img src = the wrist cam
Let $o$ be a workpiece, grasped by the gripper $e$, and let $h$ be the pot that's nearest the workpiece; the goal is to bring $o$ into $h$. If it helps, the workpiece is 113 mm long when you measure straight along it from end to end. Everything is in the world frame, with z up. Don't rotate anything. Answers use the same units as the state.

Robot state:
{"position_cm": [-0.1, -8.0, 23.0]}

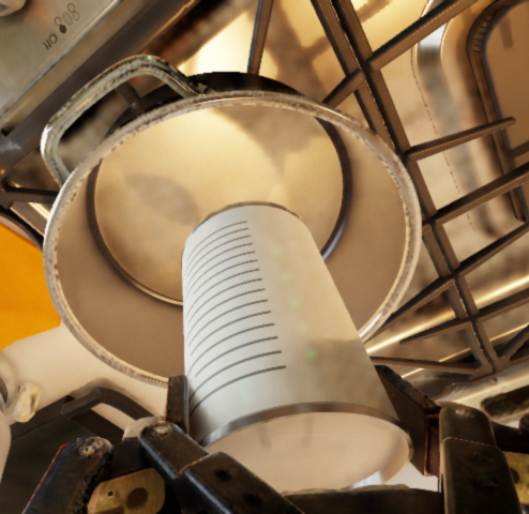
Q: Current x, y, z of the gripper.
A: [-0.1, -8.0, 23.0]
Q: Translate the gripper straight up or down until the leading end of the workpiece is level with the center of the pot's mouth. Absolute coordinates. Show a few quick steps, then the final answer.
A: Now at [-0.1, -8.0, 23.0]
Move by [0.0, 0.0, -0.5]
x: -0.1 + 0.0 = -0.1
y: -8.0 + 0.0 = -8.0
z: 23.0 - 0.5 = 22.5
Final answer: [-0.1, -8.0, 22.5]
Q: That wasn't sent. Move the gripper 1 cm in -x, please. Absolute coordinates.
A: [-1.1, -8.0, 23.0]
